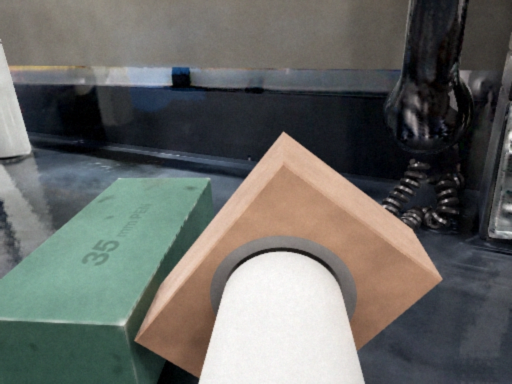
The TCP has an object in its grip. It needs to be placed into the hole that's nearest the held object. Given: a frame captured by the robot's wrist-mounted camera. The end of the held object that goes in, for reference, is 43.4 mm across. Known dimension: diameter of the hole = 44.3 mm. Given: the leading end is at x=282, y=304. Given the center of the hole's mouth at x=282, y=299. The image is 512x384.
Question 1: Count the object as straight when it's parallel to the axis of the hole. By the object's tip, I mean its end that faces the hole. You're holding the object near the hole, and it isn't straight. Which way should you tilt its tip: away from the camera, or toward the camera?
toward
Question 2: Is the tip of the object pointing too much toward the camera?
No
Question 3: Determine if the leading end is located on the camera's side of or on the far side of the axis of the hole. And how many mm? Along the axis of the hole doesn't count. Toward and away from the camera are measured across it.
Far side, 0.5 mm
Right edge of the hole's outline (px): x=343, y=301
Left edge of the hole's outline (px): x=222, y=297
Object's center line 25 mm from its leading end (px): x=281, y=352
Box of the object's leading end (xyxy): [222, 250, 342, 354]
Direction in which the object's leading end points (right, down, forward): [0.07, -0.30, 0.95]
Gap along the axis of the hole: 2.5 mm
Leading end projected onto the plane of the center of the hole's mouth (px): x=282, y=300
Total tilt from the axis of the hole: 6°
